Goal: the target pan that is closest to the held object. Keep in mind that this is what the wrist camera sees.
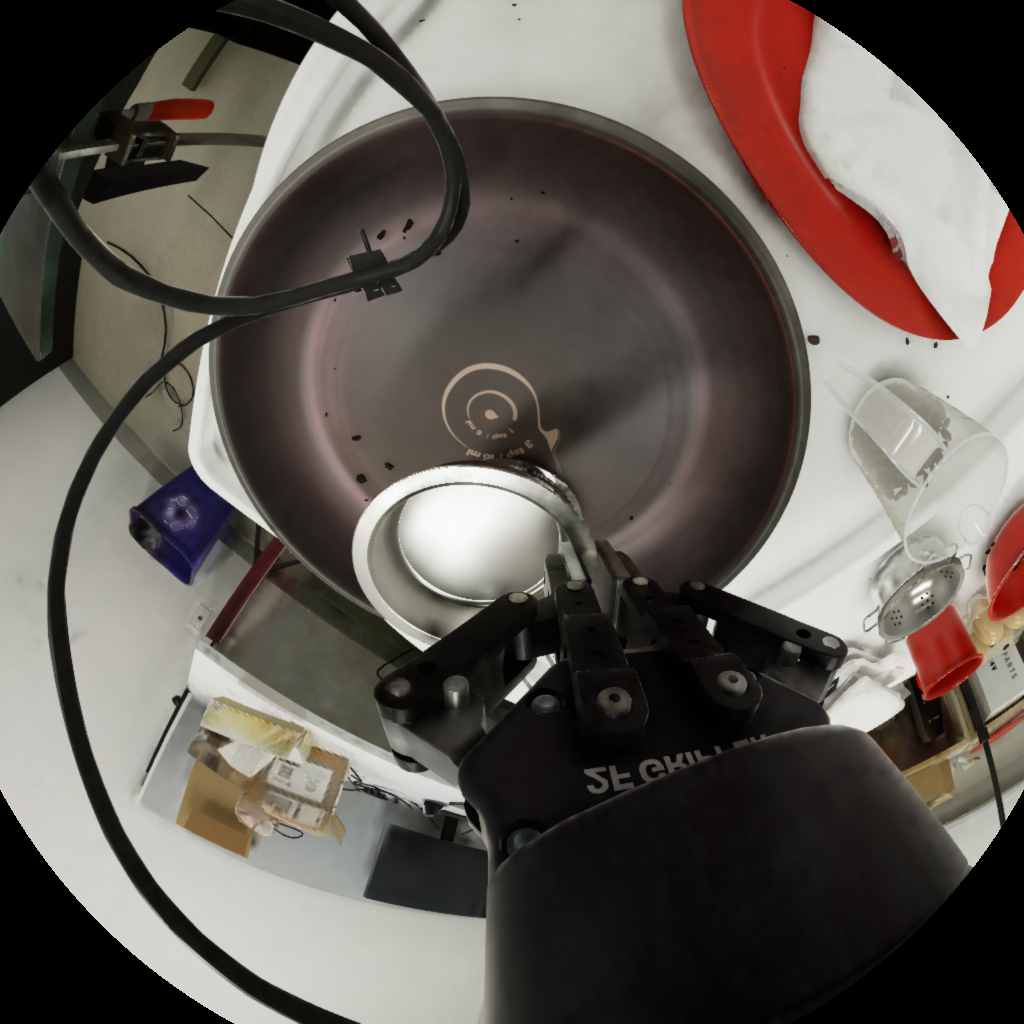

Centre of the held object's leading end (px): [477, 541]
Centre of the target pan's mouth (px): [467, 470]
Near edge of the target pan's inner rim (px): [602, 130]
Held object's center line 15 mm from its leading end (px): [474, 563]
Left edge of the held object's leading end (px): [391, 514]
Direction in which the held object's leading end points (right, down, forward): [0.03, -0.54, 0.84]
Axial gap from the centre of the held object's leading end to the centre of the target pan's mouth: 19.6 mm
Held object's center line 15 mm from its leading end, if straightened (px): [470, 565]
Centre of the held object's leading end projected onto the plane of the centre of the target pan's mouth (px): [486, 514]
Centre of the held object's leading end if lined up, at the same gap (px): [455, 496]
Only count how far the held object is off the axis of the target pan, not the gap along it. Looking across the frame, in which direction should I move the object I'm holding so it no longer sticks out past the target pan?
To the left.
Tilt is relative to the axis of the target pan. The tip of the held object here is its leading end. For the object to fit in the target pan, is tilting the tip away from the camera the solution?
No
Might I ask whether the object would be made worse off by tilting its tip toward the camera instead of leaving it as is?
No
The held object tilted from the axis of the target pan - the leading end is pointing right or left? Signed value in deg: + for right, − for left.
-5
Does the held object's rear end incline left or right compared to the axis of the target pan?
Right
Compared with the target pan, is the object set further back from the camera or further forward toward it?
Further back
